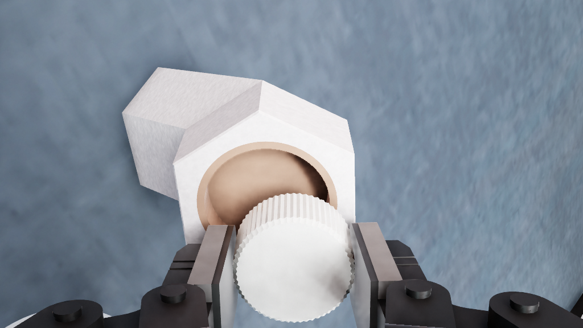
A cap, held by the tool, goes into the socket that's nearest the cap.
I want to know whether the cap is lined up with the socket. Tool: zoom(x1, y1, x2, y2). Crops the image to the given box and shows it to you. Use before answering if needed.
zoom(160, 38, 450, 328)
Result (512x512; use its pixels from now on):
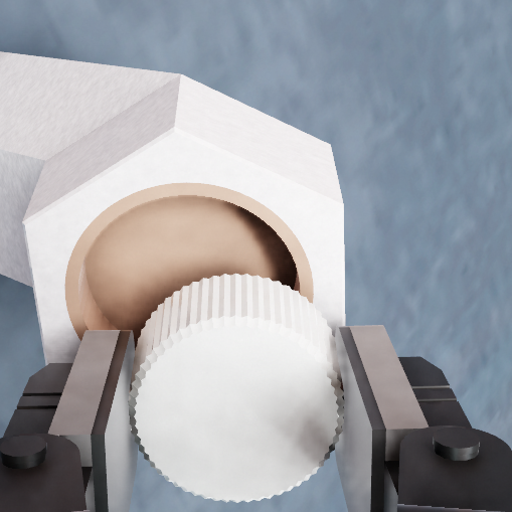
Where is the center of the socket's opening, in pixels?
(189, 295)
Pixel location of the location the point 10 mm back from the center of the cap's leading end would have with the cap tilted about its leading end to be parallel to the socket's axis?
(236, 405)
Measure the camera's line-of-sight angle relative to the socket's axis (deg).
30.7
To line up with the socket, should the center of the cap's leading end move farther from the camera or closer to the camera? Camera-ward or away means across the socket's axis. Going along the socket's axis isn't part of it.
closer
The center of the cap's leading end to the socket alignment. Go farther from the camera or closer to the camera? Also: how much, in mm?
11 mm closer
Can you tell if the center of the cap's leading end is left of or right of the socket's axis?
right
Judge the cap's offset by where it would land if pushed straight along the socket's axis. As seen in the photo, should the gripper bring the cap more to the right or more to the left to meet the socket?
It should bring it more to the left.
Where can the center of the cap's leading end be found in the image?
(236, 366)
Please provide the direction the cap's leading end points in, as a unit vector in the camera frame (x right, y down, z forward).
[0.00, -0.38, 0.93]
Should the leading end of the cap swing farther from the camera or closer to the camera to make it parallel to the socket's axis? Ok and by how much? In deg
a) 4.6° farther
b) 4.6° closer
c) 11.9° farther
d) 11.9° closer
b
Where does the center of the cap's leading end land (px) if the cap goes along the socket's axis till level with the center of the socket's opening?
(236, 357)
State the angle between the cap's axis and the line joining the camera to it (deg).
29.8
